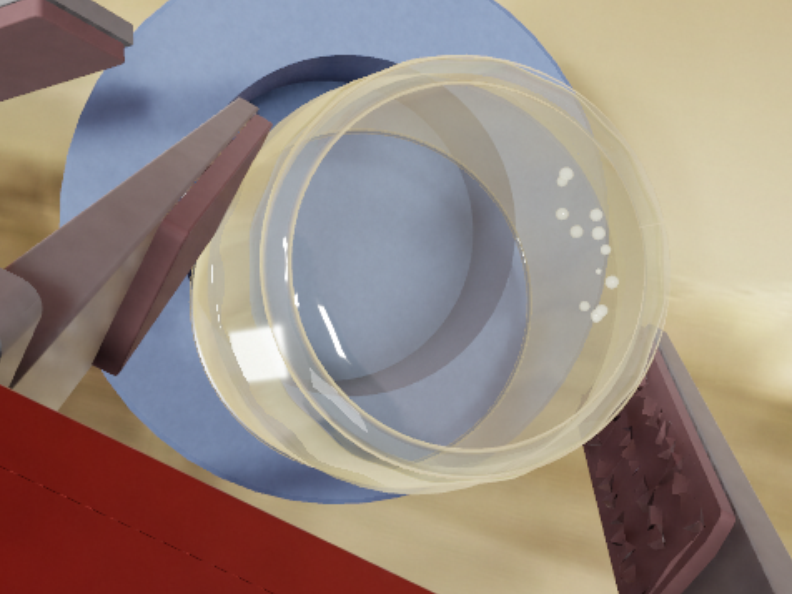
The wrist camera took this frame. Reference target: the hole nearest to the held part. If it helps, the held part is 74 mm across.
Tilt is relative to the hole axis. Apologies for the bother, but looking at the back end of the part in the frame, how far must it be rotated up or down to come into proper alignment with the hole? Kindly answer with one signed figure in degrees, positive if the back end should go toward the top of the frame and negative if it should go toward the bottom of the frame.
-5°
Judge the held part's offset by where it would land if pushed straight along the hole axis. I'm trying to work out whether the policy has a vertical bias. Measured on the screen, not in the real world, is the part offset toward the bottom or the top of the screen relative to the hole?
Bottom
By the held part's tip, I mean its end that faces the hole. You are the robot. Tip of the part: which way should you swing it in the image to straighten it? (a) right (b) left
b
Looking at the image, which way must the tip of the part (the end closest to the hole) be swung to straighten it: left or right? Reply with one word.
left
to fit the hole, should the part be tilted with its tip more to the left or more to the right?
left
